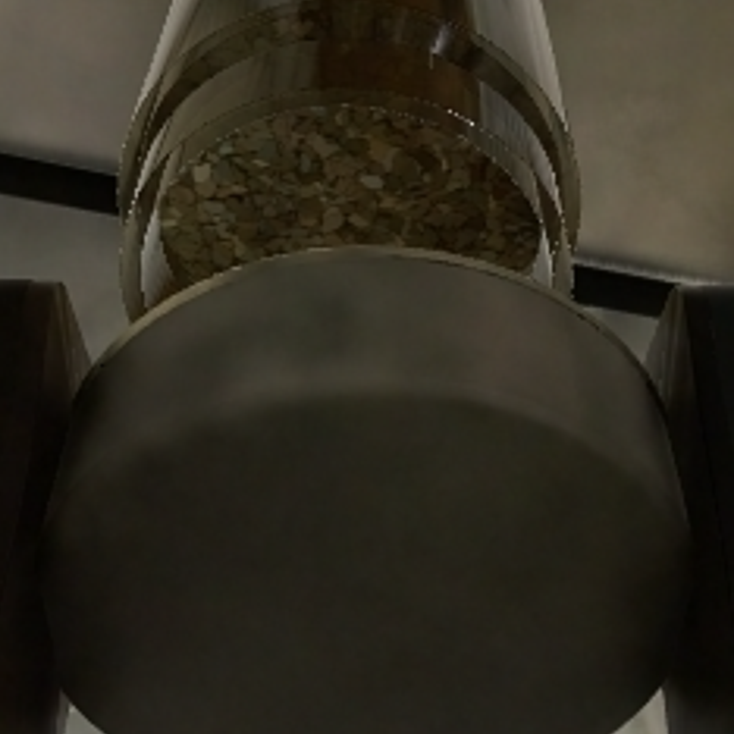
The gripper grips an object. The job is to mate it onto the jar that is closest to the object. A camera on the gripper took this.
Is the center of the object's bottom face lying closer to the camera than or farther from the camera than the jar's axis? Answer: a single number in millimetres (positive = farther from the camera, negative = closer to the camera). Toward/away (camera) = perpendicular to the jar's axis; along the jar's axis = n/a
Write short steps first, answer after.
Leading end at (373, 488), jar at (349, 292)
Gap along the axis ≈ 22.2 mm
Pushed straight on, it lands at (377, 315)
Its miss has a component of 21.8 px farther from the camera
Scale that way ≈ 9.31 px/mm
Offset = 21.8 / 9.31 = 2.3 mm
Answer: +2.3

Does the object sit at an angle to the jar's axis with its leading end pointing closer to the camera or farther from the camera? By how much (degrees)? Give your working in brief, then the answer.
Leading end at (373, 488)
10 mm back along its center line: (372, 592)
If it were straight, that would be at (371, 587)
The difference has a component of 4.9 px farther from the camera
At about 10.05 px/mm, that's 4.9 / 10.05 = 0.5 mm
Its rear end leans asin(0.5 / 10) = 3° that way, so its leading end points closer to the camera
Answer: Closer, 3°

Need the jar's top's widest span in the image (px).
454 px

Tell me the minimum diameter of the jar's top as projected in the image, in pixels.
369 px

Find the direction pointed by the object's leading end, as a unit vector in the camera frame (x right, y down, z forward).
[-0.08, -0.62, 0.78]

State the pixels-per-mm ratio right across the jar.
11.6

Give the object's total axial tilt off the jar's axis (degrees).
3°
